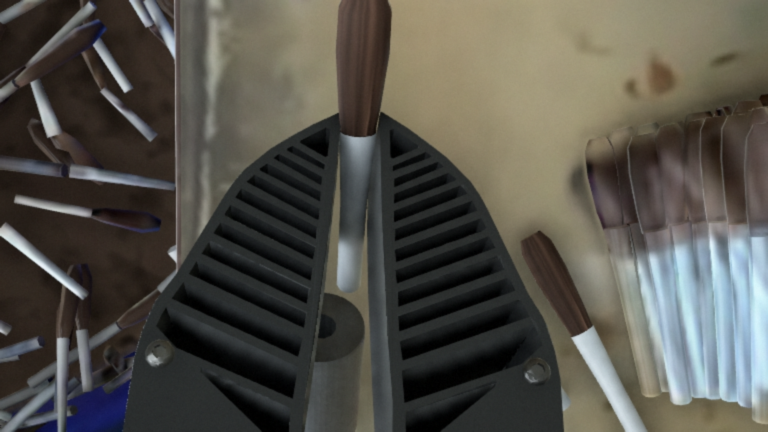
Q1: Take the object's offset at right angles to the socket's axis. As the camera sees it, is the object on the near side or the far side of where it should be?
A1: the far side
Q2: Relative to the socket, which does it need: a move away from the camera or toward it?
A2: toward
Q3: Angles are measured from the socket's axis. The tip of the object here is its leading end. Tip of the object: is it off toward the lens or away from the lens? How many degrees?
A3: Away from the lens, 4.0°
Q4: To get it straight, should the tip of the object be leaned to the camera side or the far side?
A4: Lean it 4.0° to the camera side.
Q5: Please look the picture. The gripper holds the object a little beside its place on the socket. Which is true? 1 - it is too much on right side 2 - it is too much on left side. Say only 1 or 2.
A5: 1
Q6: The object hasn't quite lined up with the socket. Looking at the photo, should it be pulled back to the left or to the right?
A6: It should be pulled back to the left.
